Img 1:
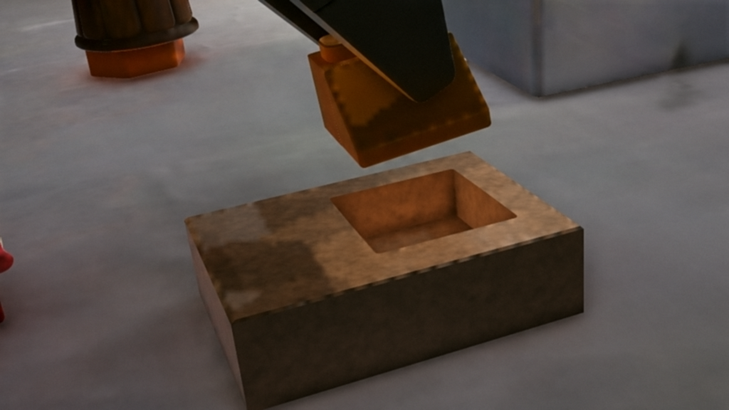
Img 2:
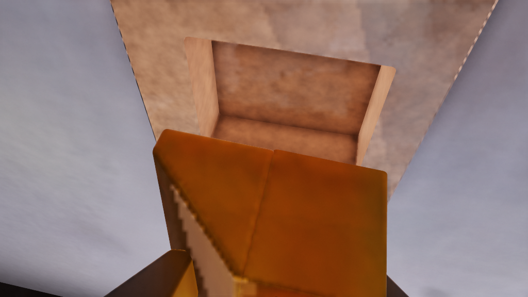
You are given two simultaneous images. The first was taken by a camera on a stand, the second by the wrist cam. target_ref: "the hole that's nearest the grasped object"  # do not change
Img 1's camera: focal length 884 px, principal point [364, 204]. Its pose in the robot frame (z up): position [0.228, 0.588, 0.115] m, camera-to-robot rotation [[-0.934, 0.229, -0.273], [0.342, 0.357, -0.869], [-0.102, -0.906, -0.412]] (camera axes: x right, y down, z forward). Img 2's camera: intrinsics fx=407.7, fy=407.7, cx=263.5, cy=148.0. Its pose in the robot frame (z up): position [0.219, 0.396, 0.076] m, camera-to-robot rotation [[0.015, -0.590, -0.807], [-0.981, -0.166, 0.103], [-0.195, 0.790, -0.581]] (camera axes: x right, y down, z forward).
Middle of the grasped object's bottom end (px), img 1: [403, 126]
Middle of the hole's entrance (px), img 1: [418, 207]
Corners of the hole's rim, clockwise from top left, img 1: [327, 198], [453, 168], [519, 217], [376, 254]
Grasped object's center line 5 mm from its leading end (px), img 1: [399, 107]
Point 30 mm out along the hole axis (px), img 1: [409, 91]
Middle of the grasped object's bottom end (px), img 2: [264, 211]
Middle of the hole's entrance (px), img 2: [281, 121]
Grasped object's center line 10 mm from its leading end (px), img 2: [251, 266]
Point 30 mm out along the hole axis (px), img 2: [249, 263]
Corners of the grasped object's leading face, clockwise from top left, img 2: [163, 124], [389, 170], [339, 275], [180, 239]
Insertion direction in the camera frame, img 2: [0.19, -0.79, 0.58]
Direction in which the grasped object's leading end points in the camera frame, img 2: [0.20, -0.72, 0.67]
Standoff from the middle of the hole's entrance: 21.4 mm
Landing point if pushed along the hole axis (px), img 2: [285, 115]
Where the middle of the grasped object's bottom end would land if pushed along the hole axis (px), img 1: [411, 207]

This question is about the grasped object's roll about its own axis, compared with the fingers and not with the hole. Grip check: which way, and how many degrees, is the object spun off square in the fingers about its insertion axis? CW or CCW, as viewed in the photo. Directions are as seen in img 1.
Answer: CW 3°

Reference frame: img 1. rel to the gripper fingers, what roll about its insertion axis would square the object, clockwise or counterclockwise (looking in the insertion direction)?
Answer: counterclockwise

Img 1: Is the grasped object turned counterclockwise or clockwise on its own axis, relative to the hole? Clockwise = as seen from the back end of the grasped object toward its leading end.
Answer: Clockwise

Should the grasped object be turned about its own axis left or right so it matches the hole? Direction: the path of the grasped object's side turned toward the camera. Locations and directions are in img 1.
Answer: Right

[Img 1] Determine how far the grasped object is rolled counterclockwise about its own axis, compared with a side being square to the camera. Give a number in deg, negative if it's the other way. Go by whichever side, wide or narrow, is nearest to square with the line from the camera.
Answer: 16

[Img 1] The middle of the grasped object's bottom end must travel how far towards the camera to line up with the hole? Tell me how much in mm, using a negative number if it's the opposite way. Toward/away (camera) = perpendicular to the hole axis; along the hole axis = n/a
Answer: 0.0

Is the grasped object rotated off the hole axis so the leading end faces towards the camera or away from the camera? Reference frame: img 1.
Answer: Away

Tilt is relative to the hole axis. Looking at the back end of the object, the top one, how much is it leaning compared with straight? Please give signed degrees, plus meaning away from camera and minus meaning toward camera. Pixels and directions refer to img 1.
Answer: -3°

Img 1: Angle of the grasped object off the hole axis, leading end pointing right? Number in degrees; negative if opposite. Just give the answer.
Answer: 6

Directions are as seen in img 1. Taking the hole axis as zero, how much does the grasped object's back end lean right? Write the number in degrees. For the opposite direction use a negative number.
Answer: -6

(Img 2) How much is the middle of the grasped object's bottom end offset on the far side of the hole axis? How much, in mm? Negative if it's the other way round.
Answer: -1.9

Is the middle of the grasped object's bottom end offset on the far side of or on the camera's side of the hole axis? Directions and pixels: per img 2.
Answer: Camera's side

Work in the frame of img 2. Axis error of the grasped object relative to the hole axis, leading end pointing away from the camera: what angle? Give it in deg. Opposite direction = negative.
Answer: 6
